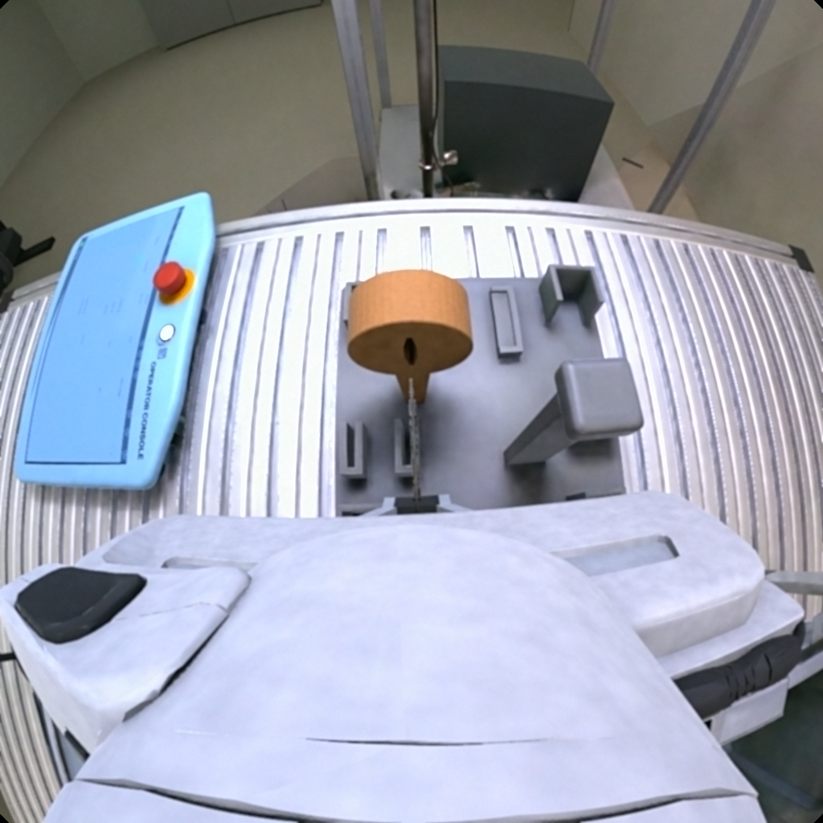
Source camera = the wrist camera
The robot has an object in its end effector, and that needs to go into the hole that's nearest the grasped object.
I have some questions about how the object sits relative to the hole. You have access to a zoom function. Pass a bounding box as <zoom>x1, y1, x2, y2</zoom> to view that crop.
<zoom>310, 280, 560, 530</zoom>
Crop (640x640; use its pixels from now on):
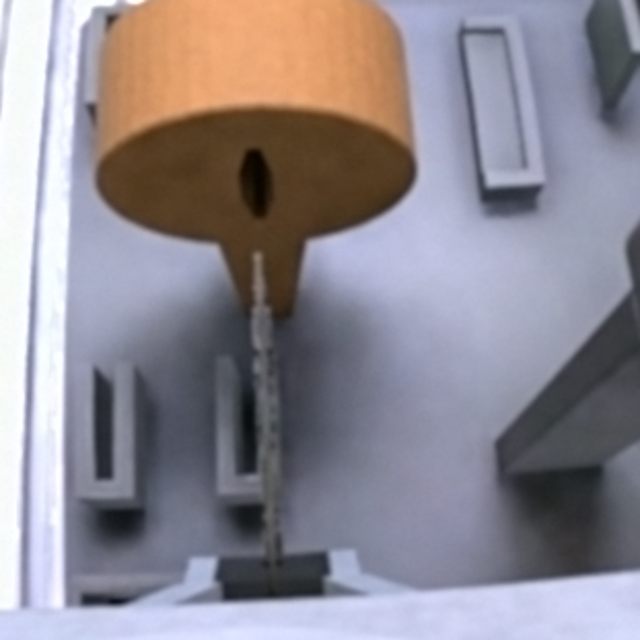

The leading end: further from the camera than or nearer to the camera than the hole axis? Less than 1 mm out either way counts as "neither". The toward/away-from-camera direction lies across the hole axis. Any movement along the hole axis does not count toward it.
Further

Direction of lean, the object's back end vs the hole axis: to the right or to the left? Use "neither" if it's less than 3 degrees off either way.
neither
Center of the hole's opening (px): x=256, y=186
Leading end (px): x=260, y=279
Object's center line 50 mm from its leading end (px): x=274, y=522
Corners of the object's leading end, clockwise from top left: x=254, y=253, x=260, y=253, x=265, y=302, x=260, y=302

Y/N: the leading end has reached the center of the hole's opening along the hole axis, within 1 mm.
No
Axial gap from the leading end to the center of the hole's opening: 14.1 mm
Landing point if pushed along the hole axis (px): x=258, y=216
